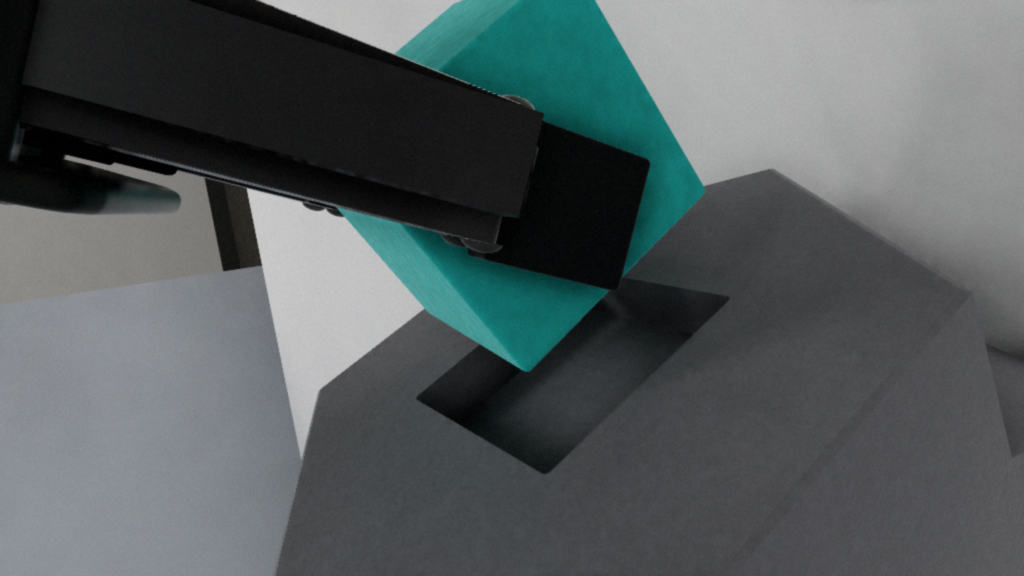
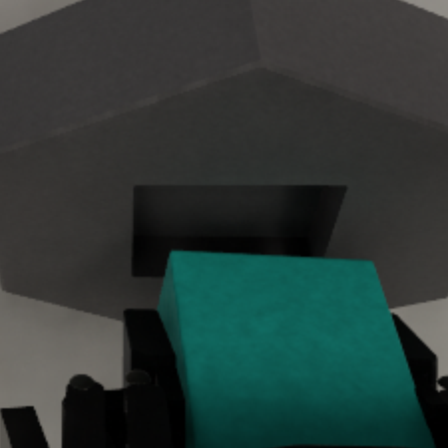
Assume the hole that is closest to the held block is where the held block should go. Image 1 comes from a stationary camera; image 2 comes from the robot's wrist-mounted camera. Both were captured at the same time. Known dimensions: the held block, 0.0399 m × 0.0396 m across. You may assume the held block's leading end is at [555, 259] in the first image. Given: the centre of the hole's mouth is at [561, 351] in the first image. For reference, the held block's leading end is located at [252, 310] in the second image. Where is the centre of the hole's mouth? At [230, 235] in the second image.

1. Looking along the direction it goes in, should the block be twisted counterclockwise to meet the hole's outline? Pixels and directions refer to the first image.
Yes.
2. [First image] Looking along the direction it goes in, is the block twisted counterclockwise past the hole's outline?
No.
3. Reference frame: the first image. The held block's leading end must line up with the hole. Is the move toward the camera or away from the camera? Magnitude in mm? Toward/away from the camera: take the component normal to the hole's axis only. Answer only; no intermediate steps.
Toward, 7.3 mm
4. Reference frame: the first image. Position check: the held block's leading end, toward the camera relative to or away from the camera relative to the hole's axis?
Away
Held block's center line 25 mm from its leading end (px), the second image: [276, 432]
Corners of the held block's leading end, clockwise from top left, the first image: [429, 314], [573, 177], [709, 191], [528, 375]
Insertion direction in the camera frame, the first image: [0.44, 0.80, 0.41]
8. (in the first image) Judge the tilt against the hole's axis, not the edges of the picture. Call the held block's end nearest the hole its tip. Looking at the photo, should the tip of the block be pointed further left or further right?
It should be pointed further left.
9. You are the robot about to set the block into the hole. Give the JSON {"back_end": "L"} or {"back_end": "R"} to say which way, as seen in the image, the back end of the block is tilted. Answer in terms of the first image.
{"back_end": "L"}
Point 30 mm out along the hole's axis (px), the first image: [480, 199]
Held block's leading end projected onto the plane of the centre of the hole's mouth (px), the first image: [583, 316]
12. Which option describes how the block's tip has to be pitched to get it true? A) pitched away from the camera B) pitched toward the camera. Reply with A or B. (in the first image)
B
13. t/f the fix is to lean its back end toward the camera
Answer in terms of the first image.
false
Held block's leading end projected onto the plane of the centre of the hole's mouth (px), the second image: [244, 254]
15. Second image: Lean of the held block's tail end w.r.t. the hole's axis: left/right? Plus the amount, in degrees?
Right, 3 degrees
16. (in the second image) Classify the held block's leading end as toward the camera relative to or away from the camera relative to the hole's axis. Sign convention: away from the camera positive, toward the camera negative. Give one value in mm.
9.3
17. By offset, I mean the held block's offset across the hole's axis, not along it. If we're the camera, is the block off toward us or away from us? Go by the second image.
away from us
